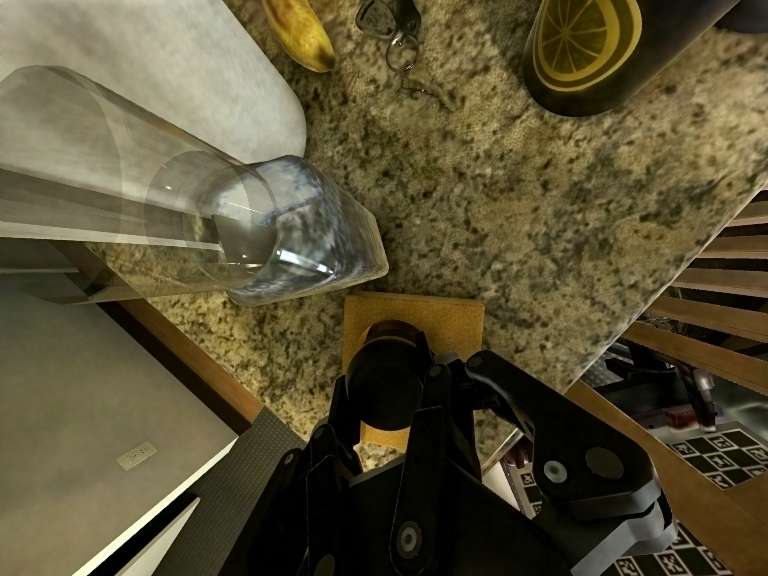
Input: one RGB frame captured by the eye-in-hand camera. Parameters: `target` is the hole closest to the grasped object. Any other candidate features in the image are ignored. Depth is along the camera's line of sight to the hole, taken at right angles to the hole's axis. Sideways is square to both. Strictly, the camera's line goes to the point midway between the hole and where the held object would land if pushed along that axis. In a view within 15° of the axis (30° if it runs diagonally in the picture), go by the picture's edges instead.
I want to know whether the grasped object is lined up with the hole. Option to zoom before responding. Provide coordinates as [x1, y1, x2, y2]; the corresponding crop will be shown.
[340, 280, 490, 430]
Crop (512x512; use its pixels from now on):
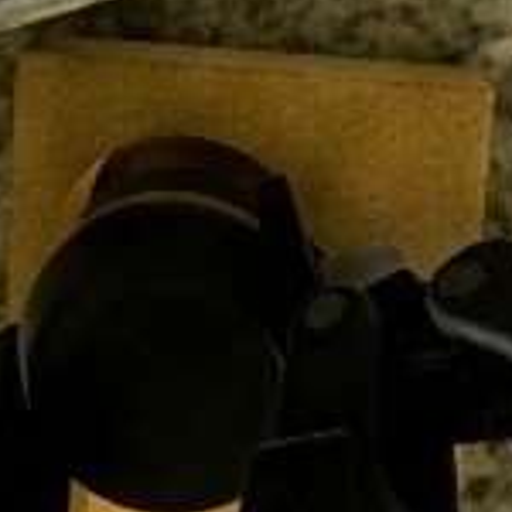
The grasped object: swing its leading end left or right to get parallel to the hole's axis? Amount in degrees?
Right, 9 degrees
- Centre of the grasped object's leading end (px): (176,275)
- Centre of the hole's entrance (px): (180,267)
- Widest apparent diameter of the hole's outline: 274 px
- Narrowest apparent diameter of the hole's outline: 252 px
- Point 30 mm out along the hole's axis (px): (149,328)
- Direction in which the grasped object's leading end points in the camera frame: [0.08, -0.16, 0.98]
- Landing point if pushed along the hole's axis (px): (180,268)
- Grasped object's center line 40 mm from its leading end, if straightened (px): (130,366)
